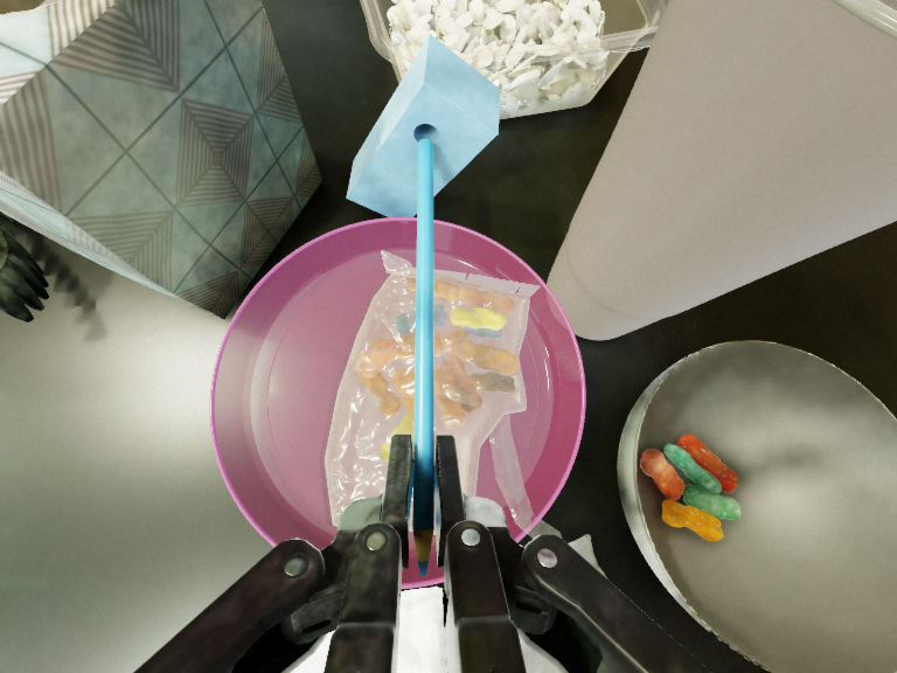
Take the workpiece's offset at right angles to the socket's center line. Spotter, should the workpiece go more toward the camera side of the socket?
Yes
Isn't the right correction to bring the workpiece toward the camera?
Yes
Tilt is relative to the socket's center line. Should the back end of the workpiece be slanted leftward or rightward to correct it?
It should be slanted leftward.
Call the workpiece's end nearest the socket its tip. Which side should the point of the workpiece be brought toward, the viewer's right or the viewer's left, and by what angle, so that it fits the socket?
The viewer's right, 5°
